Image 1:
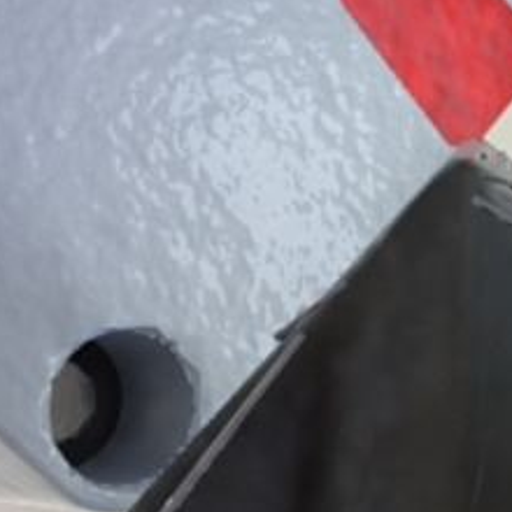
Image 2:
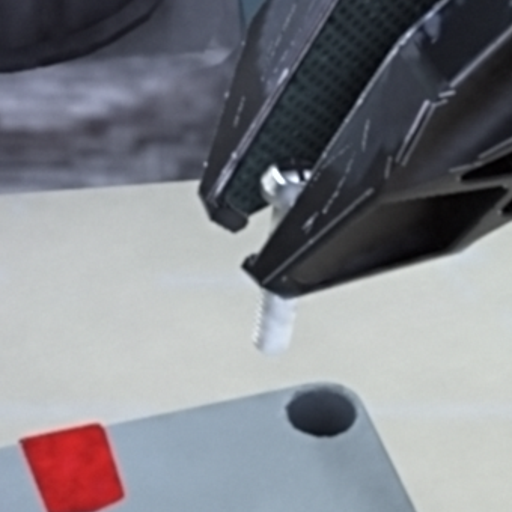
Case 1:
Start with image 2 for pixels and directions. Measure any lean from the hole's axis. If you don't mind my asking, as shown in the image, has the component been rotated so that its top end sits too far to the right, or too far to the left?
Its top end sits 7° too far to the right.
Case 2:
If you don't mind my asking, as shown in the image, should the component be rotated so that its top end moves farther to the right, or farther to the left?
Its top end should move 7° farther to the left.
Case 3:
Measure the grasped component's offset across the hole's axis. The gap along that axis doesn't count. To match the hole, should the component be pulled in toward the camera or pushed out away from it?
Pushed out
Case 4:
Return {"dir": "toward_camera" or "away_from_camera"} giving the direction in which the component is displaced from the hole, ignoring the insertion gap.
{"dir": "toward_camera"}
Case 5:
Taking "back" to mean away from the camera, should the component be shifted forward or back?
back
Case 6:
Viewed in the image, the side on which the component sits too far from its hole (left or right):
Left
